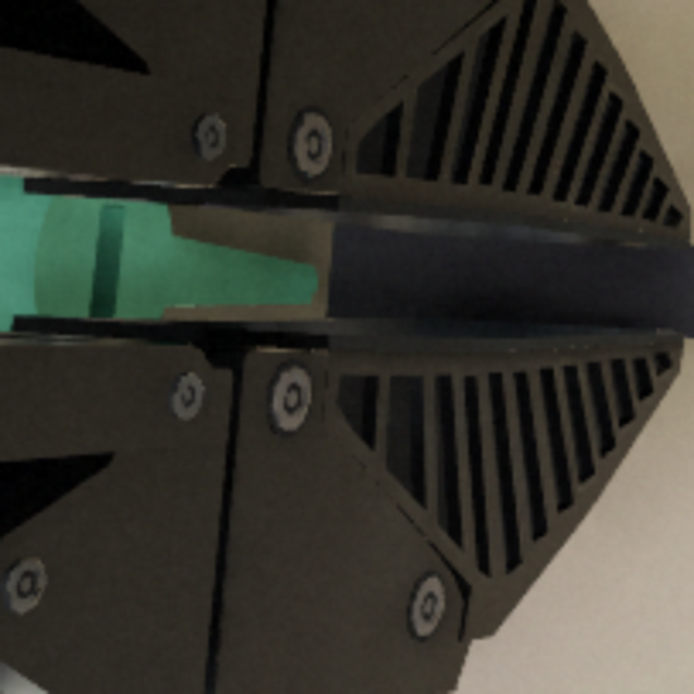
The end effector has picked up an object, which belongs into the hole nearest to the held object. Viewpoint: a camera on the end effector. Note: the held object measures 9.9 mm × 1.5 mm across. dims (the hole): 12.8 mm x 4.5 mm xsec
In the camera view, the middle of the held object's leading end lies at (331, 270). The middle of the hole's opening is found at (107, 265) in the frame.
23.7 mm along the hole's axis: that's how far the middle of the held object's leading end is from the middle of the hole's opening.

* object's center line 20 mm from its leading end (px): (529, 281)
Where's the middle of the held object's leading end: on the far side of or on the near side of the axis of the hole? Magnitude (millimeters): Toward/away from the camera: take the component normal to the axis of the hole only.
0 mm
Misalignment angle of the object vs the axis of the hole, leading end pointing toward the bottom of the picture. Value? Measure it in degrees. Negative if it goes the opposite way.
-0.4
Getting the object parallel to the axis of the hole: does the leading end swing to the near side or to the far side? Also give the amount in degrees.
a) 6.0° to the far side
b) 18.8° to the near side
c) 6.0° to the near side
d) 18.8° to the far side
a
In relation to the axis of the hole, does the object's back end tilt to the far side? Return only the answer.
yes
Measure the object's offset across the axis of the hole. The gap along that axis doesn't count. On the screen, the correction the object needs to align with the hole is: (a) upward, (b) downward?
(b) downward
